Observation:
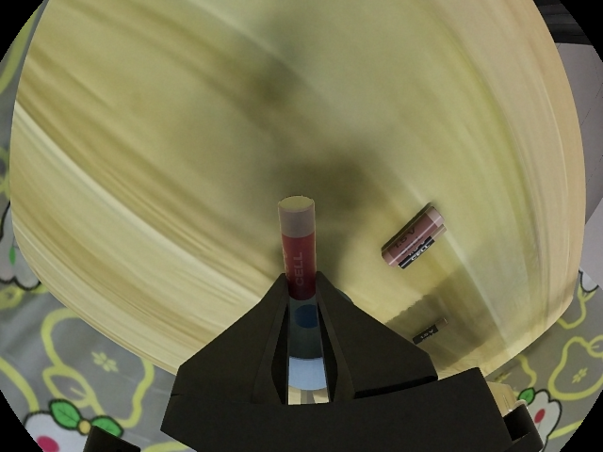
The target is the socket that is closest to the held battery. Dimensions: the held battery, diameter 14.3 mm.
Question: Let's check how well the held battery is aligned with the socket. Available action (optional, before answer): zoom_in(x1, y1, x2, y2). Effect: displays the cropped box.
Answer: zoom_in(200, 220, 370, 390)
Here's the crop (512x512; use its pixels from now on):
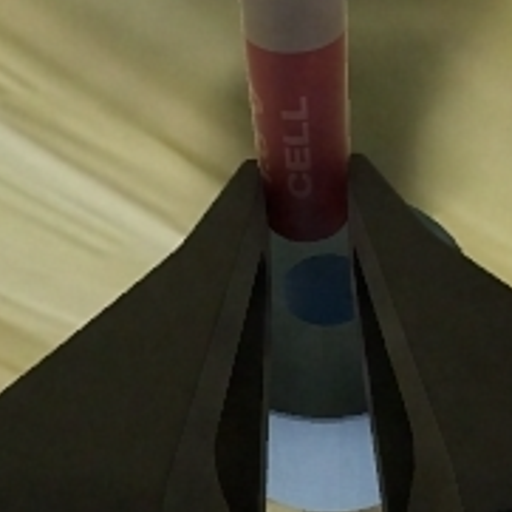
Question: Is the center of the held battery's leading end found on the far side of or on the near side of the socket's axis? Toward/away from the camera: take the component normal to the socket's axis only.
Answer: far side
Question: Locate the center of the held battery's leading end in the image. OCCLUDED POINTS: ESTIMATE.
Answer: (307, 217)
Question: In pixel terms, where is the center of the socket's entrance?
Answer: (327, 288)
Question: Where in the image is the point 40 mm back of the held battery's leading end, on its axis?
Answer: (293, 14)
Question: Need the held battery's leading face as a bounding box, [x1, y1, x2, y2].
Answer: [266, 188, 348, 248]
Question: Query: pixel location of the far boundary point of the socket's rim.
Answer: (325, 253)
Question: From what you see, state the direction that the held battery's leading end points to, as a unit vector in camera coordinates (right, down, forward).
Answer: [0.05, 0.85, 0.52]
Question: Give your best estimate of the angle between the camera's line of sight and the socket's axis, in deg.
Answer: 37 deg
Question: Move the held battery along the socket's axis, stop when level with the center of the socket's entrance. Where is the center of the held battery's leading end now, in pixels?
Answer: (311, 277)
